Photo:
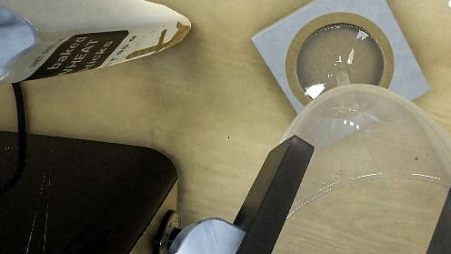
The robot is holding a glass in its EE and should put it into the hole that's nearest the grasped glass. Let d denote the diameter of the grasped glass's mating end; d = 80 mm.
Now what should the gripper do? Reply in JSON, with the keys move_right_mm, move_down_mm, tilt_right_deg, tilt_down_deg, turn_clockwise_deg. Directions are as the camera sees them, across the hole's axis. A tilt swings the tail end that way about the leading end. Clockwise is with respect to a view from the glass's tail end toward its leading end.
{"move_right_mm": 0.9, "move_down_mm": 1.0, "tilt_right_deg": 2, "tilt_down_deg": -3, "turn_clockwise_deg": 0}
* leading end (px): [340, 69]
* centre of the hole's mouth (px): [340, 67]
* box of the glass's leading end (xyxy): [295, 24, 386, 111]
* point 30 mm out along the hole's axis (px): [343, 75]
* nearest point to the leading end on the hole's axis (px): [341, 70]
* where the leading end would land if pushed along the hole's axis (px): [339, 65]
